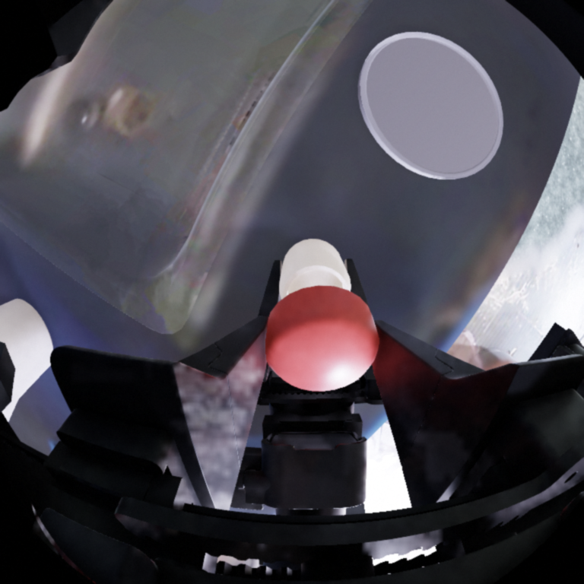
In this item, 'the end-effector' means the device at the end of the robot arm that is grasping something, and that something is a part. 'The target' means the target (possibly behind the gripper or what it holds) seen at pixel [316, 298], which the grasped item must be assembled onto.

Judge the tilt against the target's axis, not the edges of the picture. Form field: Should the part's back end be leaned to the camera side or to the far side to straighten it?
The back end should be leaned 14° to the camera side.
